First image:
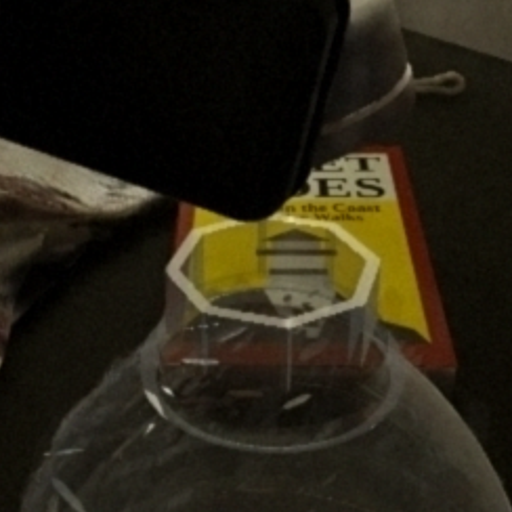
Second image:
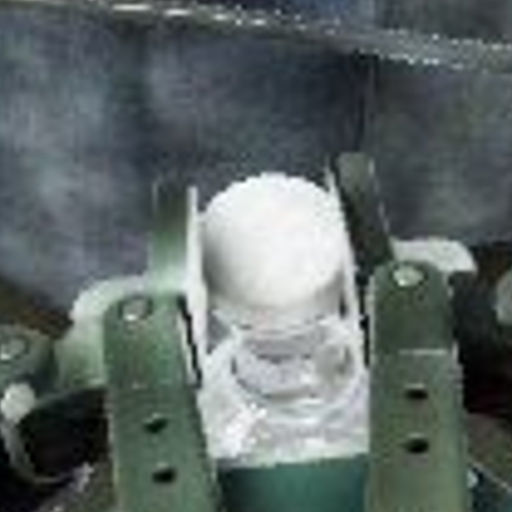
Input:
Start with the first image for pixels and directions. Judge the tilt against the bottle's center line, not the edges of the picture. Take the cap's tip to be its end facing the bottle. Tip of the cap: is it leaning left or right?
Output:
Right.

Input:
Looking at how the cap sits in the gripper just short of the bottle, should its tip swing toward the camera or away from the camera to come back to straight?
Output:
Its tip should swing 4° away from the camera.

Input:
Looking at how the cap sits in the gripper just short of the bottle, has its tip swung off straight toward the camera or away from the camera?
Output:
Its tip has swung 4° toward the camera.

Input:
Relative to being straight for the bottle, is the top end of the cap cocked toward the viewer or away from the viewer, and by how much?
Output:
Away from the viewer, 4°
